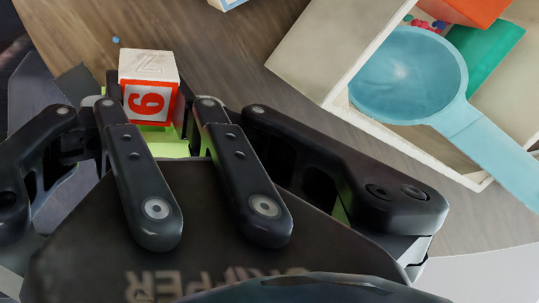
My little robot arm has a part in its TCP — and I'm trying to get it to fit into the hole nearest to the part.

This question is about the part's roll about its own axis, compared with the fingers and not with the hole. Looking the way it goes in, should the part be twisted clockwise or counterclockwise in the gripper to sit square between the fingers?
It should be twisted counterclockwise in the gripper.
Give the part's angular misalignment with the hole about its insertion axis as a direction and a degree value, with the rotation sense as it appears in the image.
clockwise 4 deg
